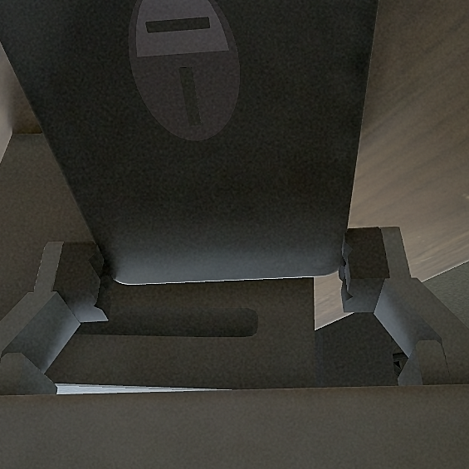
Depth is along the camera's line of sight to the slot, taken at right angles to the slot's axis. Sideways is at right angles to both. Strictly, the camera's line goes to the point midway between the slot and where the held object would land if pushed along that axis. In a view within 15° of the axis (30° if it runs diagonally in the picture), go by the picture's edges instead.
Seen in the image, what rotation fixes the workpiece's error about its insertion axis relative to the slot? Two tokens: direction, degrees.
clockwise 4

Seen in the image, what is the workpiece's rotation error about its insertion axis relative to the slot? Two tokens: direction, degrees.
anticlockwise 4

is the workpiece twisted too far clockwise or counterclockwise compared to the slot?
counterclockwise

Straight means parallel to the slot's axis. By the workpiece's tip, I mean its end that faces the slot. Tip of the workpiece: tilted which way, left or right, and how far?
3° to the left

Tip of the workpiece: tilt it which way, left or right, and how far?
3° to the right

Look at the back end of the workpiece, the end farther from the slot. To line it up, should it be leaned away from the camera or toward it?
Toward it

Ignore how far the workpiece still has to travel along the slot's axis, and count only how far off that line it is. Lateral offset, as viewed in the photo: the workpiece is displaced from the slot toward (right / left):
Right

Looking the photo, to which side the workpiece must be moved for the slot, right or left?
Left
